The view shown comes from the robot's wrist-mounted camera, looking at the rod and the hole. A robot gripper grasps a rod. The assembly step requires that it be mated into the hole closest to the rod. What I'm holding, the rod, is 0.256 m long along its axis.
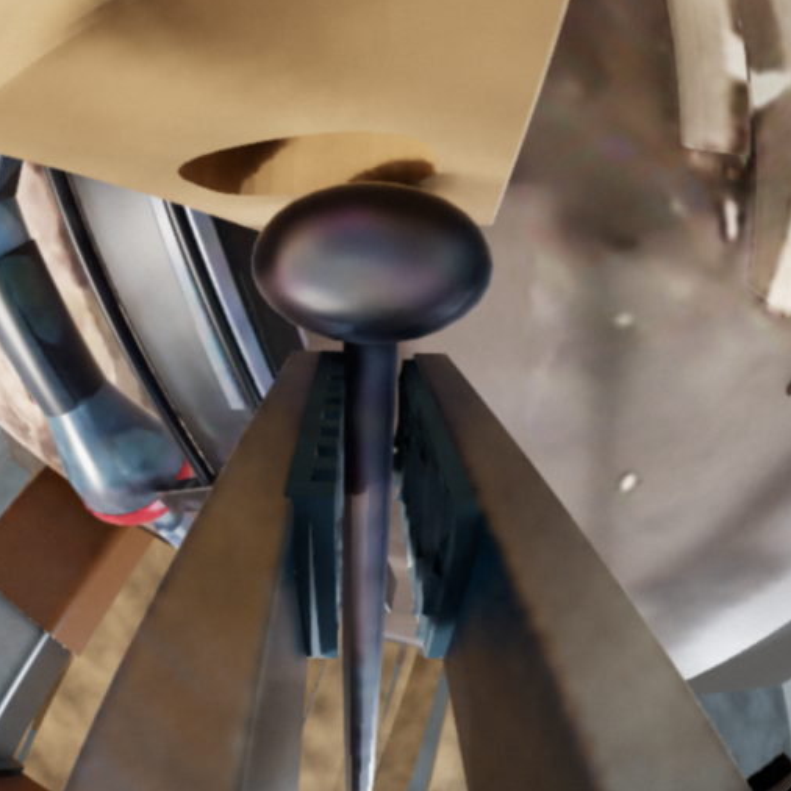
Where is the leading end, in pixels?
[372, 188]
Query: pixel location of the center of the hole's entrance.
[304, 169]
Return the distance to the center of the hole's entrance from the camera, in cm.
6.7 cm
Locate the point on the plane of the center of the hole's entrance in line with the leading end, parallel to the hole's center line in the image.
[372, 180]
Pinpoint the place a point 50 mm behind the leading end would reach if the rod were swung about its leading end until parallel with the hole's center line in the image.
[370, 478]
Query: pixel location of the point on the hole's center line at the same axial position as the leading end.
[304, 178]
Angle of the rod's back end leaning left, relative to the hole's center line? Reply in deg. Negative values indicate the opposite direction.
1
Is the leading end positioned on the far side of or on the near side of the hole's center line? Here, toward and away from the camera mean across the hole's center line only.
Far side
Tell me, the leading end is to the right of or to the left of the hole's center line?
Right
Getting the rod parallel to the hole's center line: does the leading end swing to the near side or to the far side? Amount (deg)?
0°
